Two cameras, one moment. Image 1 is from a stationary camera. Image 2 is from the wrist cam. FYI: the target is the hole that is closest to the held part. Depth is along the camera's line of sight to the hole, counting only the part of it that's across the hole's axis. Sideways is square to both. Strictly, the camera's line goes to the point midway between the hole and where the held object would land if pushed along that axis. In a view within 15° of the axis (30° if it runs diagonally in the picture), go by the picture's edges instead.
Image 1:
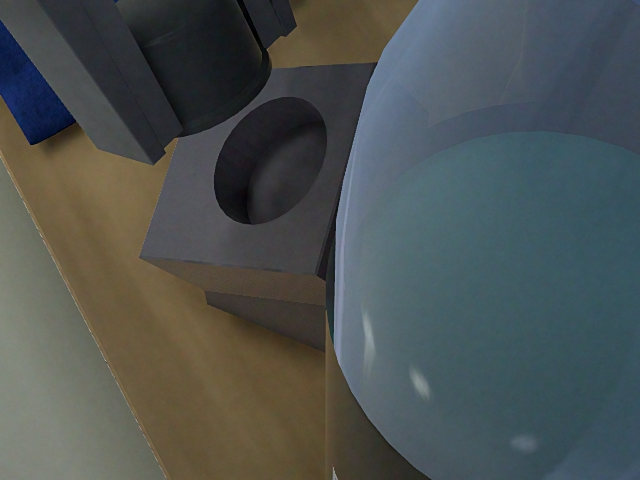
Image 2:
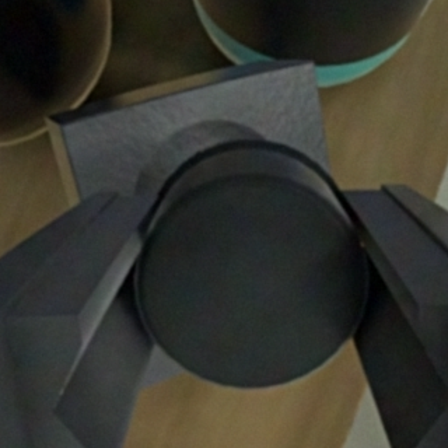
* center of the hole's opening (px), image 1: (268, 159)
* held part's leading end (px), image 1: (203, 89)
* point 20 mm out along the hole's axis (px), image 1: (223, 127)
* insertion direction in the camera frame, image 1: [0.55, 0.36, 0.75]
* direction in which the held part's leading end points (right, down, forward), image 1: [0.36, 0.69, 0.63]
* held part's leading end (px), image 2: (249, 240)
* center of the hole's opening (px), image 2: (214, 203)
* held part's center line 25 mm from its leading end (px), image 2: (252, 291)
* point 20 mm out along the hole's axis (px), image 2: (249, 223)
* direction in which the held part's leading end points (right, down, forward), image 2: [-0.09, -0.40, 0.91]
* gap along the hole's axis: 31.8 mm
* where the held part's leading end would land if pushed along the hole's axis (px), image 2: (192, 206)
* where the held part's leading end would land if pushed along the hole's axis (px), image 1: (276, 142)
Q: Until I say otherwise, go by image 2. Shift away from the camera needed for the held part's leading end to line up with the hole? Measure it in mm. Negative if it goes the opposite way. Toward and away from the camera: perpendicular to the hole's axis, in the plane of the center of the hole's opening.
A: 4.4
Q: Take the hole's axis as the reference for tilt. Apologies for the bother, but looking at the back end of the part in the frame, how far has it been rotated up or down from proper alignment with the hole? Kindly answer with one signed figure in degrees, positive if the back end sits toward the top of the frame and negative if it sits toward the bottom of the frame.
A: -14°
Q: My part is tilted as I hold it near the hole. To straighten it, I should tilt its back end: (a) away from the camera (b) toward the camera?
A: a
